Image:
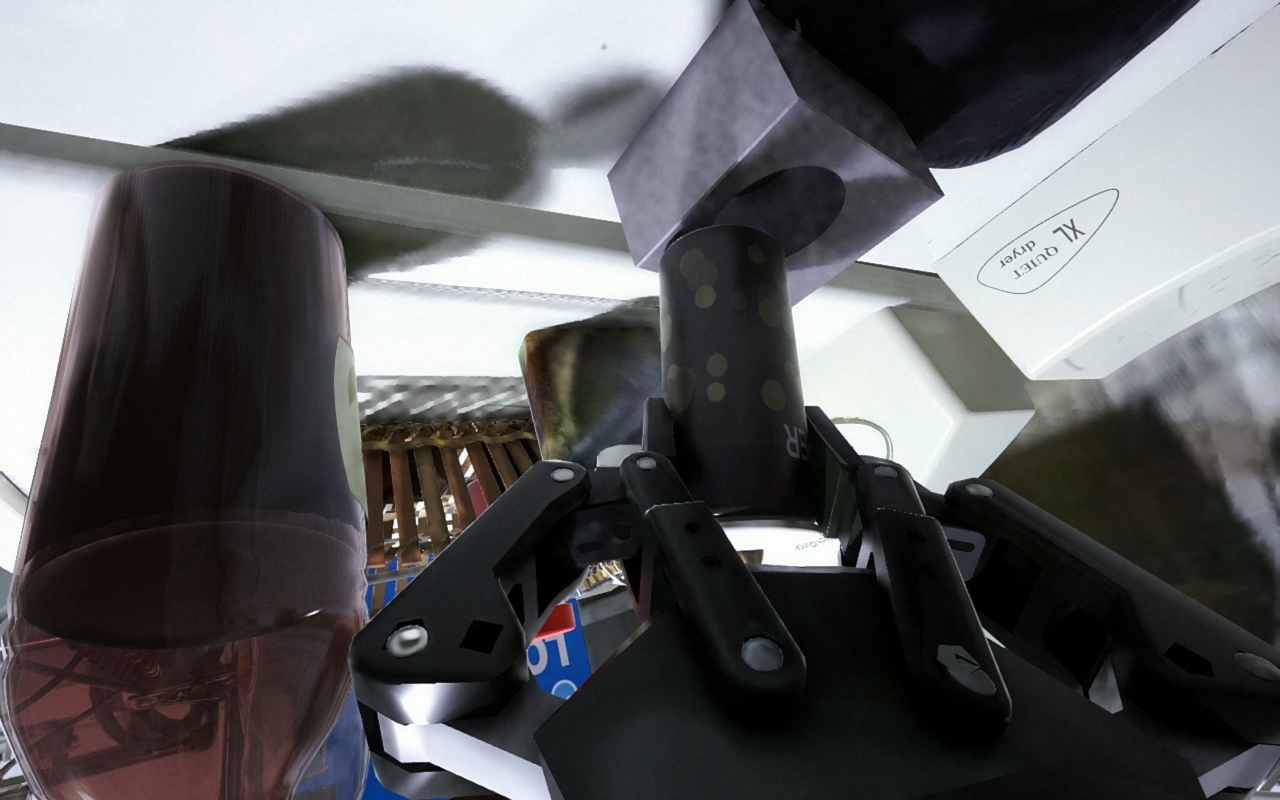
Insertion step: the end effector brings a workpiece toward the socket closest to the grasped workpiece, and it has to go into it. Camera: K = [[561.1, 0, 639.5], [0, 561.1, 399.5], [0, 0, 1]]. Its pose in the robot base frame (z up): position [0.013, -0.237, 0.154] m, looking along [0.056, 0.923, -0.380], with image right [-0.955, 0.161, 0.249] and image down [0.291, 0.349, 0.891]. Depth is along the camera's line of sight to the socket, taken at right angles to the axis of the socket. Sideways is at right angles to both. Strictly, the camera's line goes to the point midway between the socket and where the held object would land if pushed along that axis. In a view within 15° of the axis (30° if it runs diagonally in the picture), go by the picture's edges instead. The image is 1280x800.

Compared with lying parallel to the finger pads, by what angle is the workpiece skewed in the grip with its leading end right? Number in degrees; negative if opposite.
-4

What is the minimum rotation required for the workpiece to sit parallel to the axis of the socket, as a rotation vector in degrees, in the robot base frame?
[0, -12, 0]

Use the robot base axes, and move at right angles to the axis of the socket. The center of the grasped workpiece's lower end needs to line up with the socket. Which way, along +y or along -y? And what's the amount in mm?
3 mm -y

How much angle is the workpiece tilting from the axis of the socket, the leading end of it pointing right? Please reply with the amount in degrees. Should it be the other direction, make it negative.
+12

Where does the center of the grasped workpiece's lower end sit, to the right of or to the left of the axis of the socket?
left

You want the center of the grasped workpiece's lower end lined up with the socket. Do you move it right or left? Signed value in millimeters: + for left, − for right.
-21

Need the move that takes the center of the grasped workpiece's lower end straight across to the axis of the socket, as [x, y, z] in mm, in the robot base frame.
[-20.9, -3.2, 0.0]

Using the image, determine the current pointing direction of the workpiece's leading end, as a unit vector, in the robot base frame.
[-0.22, -0.01, -0.98]

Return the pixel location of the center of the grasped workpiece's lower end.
x=720, y=260

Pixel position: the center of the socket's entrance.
x=776, y=221

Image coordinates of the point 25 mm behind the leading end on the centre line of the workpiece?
x=727, y=328

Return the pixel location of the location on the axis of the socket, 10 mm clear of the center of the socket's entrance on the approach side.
x=787, y=245

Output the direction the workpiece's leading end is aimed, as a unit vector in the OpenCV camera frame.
[-0.04, -0.93, 0.35]

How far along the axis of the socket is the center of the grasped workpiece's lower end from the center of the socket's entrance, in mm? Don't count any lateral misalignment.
6 mm

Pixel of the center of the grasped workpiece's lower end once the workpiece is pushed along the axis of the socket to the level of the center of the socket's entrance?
x=714, y=247

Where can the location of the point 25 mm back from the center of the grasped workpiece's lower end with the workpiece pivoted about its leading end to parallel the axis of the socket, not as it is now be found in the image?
x=744, y=325

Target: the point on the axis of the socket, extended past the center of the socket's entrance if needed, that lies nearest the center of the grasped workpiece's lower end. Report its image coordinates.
x=782, y=235
